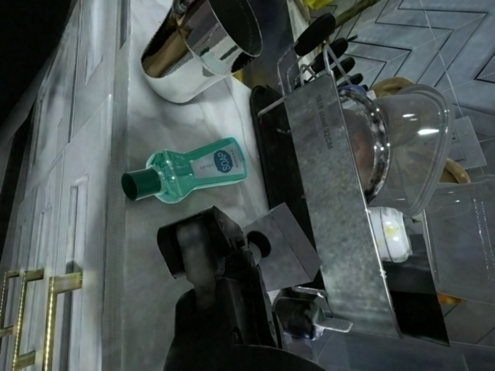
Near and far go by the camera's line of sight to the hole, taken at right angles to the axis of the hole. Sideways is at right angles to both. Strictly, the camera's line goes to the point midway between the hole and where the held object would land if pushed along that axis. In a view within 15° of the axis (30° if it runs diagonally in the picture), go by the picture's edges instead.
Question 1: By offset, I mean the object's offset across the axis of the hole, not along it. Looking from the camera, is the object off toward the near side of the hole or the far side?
Far side
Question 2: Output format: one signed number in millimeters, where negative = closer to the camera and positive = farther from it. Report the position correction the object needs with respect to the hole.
-10.5
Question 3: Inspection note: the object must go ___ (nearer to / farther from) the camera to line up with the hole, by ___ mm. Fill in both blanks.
Nearer to, 10.5 mm
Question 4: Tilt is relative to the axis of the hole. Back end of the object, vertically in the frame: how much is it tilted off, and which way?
6°, down
